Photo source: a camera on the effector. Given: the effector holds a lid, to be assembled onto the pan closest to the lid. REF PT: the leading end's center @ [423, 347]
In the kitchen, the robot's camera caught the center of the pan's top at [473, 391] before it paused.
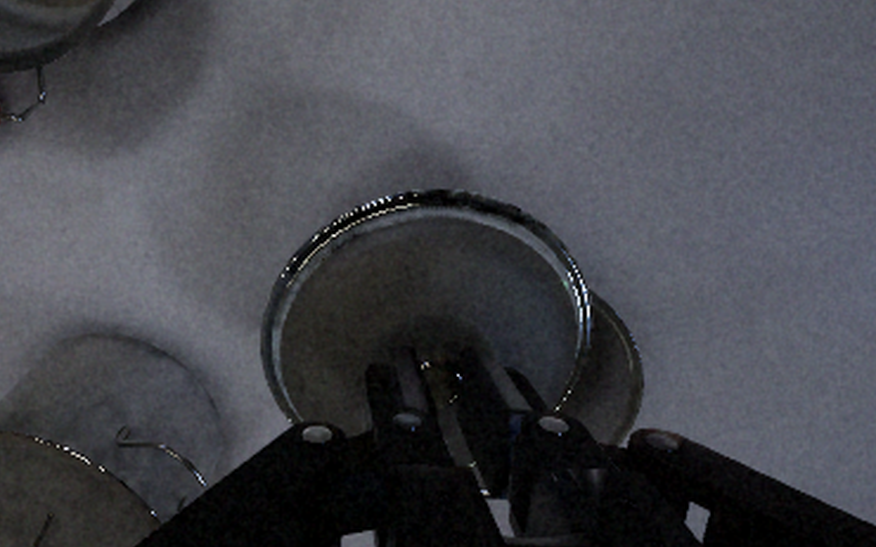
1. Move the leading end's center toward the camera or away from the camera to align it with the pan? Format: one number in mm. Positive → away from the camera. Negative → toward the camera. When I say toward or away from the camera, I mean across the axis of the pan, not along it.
25.8
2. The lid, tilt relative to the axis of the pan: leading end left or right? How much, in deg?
Left, 11.9°
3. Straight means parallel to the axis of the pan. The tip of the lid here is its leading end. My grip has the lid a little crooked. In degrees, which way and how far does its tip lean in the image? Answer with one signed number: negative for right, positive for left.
11.9°
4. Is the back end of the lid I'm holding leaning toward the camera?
Yes.
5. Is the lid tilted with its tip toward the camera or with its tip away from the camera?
It's tilted 4.5° with its tip away from the camera.
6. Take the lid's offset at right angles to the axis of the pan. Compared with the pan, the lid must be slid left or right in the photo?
Right
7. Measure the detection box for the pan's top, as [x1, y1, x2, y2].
[323, 255, 641, 499]
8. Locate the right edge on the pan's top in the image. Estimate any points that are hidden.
[642, 402]
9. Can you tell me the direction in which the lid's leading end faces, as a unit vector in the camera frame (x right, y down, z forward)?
[0.02, -0.43, 0.90]
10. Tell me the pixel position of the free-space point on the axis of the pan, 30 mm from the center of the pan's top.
[474, 459]
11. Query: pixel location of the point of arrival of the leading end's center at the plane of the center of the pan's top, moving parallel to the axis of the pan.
[425, 322]
